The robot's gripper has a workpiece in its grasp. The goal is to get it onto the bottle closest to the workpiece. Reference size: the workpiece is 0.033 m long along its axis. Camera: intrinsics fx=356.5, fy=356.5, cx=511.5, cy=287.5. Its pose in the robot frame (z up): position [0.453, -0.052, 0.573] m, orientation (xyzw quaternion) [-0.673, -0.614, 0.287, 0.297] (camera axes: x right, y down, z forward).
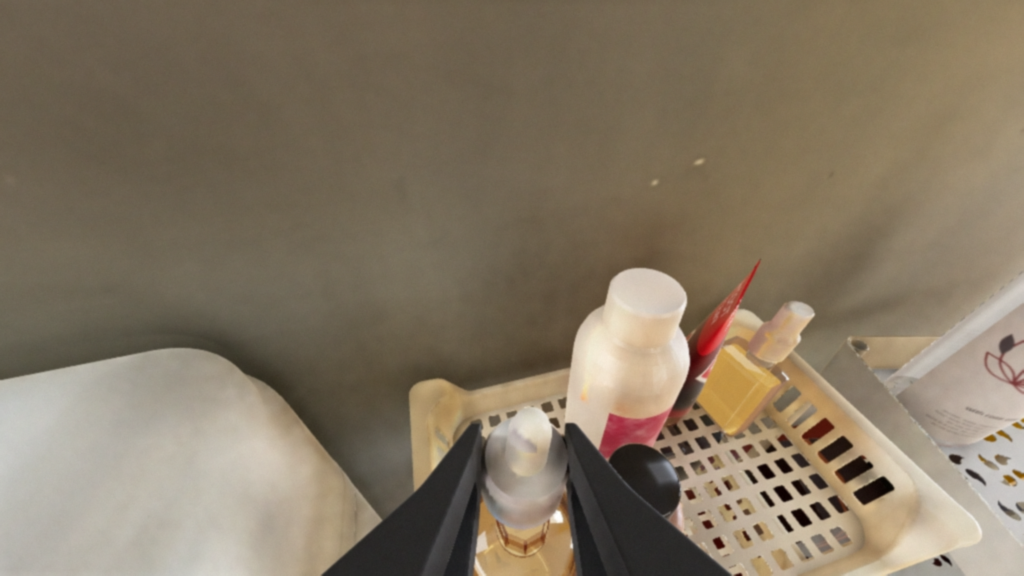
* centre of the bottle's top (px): (522, 511)
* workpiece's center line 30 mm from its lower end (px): (522, 432)
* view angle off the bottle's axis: 16.7 deg
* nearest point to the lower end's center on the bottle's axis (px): (522, 475)
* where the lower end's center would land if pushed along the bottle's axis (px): (522, 517)
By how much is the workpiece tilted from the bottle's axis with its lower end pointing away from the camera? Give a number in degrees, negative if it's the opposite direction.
+0.6
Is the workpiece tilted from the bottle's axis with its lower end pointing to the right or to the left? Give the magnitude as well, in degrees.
left, 0.3 deg
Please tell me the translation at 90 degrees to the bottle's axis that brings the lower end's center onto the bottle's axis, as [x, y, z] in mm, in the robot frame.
[-1.7, 0.4, 0.0]
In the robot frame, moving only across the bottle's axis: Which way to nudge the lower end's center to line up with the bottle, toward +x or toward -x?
-x
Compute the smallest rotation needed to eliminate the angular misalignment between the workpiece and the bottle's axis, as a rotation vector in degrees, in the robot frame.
[0, -1, 0]
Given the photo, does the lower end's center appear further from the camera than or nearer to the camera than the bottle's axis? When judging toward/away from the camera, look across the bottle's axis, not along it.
nearer
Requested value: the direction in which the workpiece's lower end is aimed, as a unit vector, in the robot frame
[-0.01, 0.00, -1.00]
